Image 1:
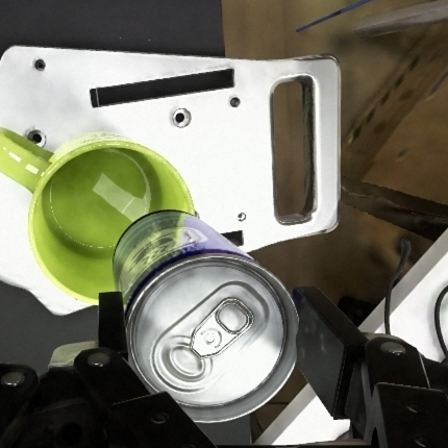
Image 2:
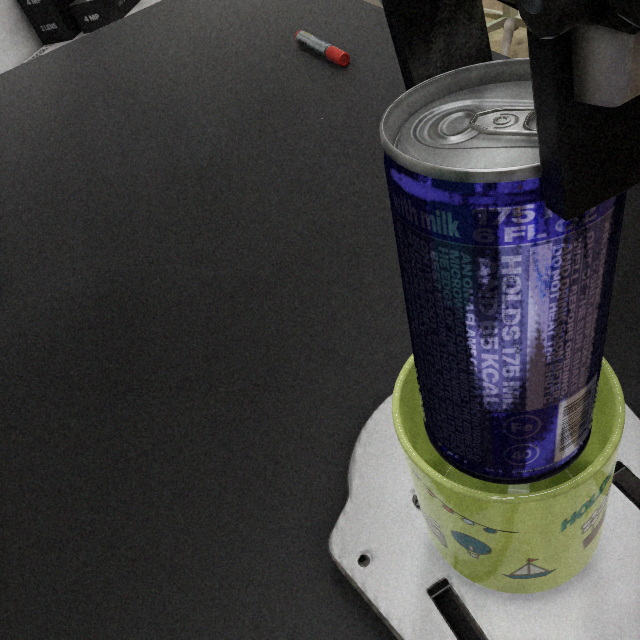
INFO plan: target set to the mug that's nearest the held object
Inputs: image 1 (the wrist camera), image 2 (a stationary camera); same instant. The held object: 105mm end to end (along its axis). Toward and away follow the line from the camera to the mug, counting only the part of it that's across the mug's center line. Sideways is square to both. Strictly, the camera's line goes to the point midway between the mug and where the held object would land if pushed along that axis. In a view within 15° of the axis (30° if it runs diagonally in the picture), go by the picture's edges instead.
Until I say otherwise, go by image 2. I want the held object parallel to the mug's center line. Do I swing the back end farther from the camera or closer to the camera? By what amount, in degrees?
4.8 degrees closer
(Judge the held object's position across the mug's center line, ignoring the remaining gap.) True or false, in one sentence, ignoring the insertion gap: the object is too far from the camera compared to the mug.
False, it is not too far from the camera.
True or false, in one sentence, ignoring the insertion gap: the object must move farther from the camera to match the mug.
True, it must move farther from the camera.
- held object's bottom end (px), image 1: [167, 264]
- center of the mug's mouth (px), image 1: [112, 227]
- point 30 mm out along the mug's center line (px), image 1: [118, 242]
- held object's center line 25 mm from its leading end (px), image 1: [174, 277]
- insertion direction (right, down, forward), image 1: [-0.08, -0.33, 0.94]
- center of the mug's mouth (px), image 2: [501, 396]
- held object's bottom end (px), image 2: [504, 415]
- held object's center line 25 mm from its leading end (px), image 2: [503, 362]
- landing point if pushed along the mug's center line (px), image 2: [507, 457]
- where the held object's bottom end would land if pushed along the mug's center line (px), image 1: [157, 249]
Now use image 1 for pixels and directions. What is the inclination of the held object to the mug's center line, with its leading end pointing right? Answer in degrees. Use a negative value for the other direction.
1.0
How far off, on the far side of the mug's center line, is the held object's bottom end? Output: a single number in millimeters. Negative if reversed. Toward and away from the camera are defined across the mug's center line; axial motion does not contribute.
21.4
